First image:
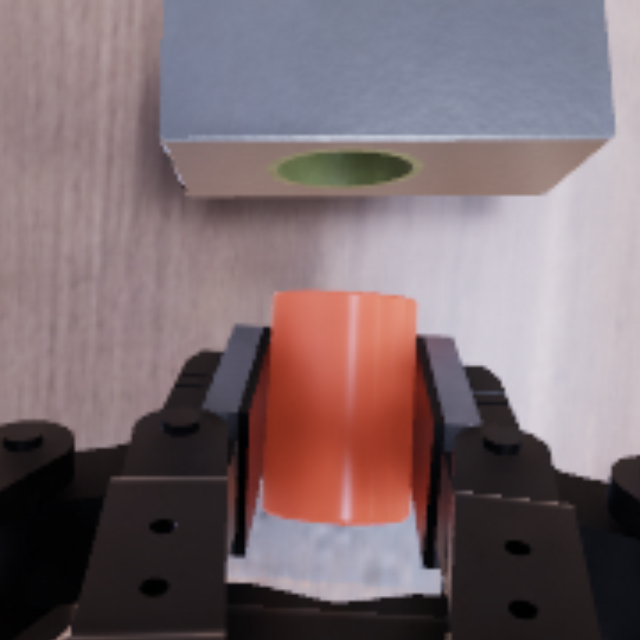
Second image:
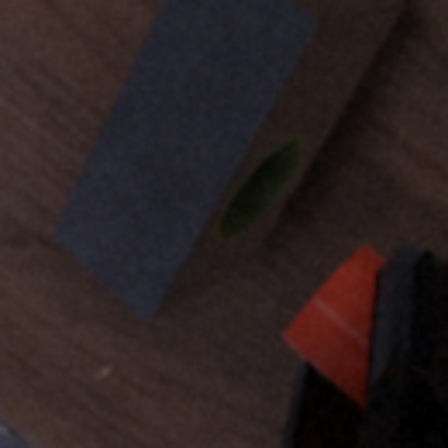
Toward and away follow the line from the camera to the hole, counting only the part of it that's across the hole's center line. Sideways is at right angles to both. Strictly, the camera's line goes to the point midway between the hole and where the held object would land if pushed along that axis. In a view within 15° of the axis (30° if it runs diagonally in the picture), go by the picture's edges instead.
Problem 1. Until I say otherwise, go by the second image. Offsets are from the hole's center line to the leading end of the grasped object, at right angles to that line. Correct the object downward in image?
No
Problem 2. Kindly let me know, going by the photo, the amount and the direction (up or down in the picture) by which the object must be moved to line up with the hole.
Up, 8 mm
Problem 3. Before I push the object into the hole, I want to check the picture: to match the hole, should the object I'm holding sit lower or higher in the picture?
higher
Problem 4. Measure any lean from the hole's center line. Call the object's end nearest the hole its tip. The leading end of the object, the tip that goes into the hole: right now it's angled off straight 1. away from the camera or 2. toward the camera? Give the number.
2
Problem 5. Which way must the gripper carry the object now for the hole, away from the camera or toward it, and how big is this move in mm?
Away from the camera, 11 mm.
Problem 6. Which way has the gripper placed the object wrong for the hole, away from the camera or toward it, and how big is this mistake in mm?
Toward the camera, 11 mm.
